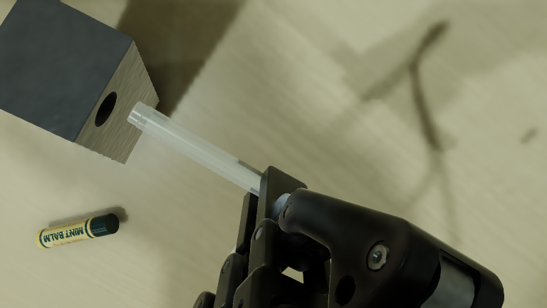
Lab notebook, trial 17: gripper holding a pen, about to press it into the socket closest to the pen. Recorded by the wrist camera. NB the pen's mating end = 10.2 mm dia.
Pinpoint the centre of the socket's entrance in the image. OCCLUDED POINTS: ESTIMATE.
(106, 109)
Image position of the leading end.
(132, 110)
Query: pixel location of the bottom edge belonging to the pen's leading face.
(126, 120)
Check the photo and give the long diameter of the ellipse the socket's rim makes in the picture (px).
39 px
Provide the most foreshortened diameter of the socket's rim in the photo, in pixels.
13 px
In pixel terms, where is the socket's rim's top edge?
(115, 91)
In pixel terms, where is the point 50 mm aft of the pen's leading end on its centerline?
(236, 171)
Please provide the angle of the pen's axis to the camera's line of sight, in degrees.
84°
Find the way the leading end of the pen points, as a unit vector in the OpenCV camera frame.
[-0.82, -0.50, -0.26]
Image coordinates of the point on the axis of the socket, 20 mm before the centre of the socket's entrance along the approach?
(151, 130)
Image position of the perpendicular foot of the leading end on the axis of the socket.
(129, 120)
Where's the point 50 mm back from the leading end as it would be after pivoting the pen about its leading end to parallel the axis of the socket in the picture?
(242, 163)
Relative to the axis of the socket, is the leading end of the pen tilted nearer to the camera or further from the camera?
Nearer
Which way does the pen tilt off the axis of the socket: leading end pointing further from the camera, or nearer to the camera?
Nearer
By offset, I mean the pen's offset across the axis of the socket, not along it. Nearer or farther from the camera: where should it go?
farther
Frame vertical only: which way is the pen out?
Toward the top
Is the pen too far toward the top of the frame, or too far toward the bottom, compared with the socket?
Too far toward the top
